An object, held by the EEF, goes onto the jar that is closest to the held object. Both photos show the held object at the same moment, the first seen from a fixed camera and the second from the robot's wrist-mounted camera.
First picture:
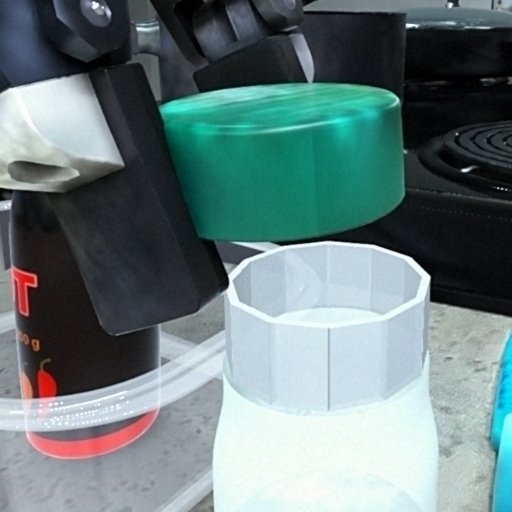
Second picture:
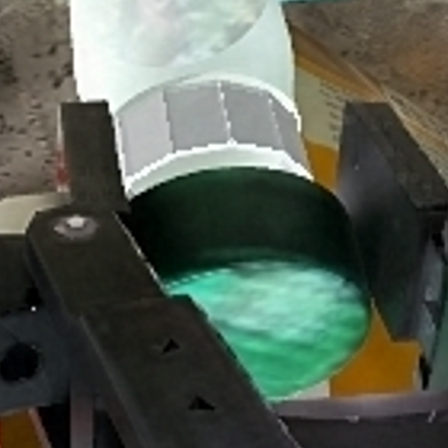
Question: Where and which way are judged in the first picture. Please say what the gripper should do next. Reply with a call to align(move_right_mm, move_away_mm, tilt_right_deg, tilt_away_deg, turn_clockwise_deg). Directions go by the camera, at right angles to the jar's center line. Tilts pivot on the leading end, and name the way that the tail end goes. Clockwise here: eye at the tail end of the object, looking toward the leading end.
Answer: align(7.4, -2.5, 3, 0, 0)
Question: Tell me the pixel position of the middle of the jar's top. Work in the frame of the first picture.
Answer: (328, 278)
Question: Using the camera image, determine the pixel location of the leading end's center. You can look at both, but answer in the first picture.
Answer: (285, 199)
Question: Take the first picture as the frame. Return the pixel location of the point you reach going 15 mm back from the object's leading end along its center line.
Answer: (279, 115)
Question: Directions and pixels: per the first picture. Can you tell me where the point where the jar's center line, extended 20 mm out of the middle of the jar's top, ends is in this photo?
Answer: (328, 169)
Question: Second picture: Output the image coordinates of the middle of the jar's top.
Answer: (211, 211)
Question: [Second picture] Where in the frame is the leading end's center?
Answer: (222, 252)
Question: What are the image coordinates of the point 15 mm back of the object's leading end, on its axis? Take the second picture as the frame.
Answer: (236, 330)
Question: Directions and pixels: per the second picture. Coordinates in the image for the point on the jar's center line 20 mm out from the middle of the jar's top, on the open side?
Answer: (230, 310)
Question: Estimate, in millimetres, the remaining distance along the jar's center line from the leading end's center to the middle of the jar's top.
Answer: 13.9 mm
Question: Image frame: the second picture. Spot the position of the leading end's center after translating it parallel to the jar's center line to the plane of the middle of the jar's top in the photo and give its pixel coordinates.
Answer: (209, 183)
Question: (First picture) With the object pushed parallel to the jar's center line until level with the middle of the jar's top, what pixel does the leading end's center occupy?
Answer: (286, 274)
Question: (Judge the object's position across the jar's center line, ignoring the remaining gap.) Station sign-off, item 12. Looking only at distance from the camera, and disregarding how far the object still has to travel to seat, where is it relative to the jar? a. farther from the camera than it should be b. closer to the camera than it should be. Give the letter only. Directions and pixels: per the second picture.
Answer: b
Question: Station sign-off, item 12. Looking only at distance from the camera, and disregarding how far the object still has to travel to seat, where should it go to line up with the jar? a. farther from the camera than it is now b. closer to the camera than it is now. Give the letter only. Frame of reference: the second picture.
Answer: a
